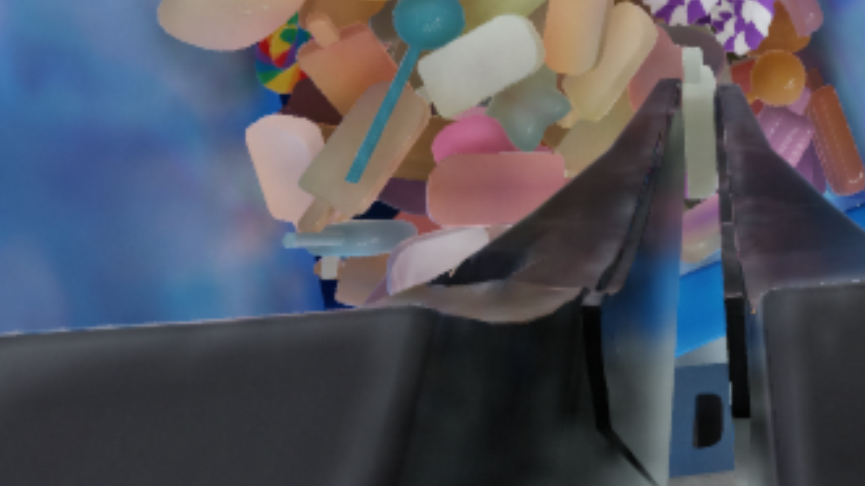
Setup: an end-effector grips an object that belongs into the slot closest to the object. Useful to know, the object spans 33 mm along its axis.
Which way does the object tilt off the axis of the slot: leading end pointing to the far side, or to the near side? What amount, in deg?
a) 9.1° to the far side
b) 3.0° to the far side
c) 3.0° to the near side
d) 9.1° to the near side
a
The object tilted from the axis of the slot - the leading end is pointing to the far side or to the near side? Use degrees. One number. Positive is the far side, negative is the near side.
9.1
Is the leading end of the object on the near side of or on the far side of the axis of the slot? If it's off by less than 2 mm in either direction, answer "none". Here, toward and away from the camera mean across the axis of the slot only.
none
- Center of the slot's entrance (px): (708, 418)
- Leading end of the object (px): (703, 186)
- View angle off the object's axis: 52.0°
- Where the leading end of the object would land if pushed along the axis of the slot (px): (715, 414)
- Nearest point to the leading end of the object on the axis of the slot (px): (695, 190)
